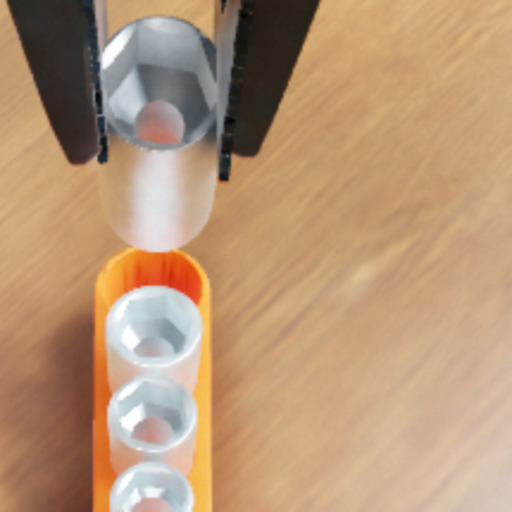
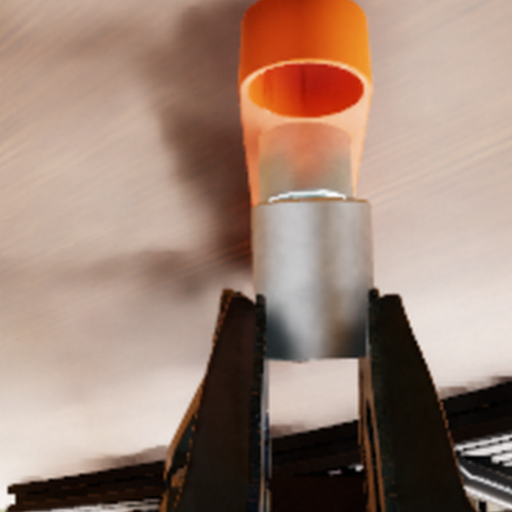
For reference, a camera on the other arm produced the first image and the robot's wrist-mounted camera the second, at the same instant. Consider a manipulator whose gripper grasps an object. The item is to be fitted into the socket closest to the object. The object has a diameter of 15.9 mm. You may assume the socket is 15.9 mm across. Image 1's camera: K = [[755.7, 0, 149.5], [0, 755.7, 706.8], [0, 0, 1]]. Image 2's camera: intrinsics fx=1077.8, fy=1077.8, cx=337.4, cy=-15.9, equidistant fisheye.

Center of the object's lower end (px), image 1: [156, 196]
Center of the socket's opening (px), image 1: [152, 287]
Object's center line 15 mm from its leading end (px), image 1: [160, 118]
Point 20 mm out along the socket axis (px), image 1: [153, 172]
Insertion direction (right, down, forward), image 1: [0.00, 0.24, 0.97]
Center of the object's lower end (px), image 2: [311, 203]
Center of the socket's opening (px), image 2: [305, 91]
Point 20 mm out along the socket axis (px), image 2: [308, 225]
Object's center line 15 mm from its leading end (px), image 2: [315, 316]
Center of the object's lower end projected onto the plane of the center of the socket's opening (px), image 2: [309, 92]
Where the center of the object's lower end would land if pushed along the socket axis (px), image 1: [155, 289]
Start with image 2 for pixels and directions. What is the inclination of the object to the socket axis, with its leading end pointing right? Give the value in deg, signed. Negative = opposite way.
-0.5
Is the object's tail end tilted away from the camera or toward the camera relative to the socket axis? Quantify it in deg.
17.0 degrees away
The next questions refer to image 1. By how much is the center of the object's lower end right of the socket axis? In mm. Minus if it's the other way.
0.5
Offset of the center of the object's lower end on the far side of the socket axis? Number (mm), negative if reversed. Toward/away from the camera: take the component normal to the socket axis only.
-0.3
